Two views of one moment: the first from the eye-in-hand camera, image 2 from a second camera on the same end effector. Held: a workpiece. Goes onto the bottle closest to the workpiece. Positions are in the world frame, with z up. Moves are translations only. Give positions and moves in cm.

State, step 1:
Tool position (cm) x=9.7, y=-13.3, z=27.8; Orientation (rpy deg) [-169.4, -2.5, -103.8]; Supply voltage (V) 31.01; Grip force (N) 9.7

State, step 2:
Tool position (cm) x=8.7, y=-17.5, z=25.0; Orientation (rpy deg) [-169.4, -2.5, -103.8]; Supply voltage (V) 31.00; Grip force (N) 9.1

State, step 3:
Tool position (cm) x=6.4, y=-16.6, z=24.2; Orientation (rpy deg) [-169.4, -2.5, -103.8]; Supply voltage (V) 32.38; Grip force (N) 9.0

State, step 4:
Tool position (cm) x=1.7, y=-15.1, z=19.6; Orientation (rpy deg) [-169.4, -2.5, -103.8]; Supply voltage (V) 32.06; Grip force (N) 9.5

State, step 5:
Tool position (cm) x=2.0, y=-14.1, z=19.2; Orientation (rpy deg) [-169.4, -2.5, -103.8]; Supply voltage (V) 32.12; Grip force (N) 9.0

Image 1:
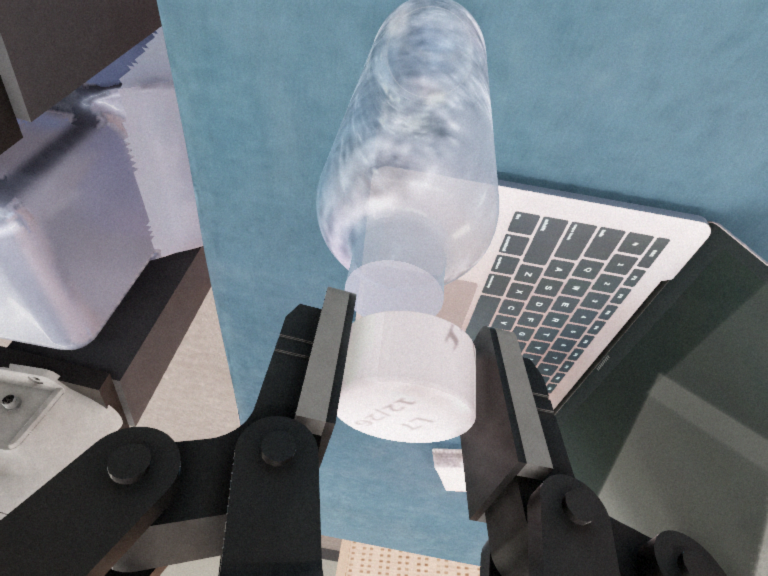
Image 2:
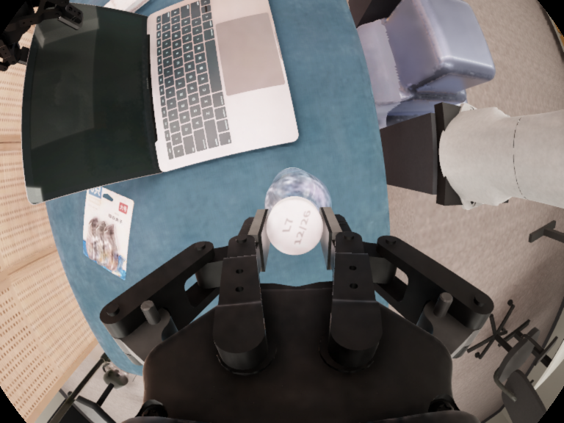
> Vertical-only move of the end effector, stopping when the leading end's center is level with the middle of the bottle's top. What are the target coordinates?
x=2.0, y=-14.1, z=17.7
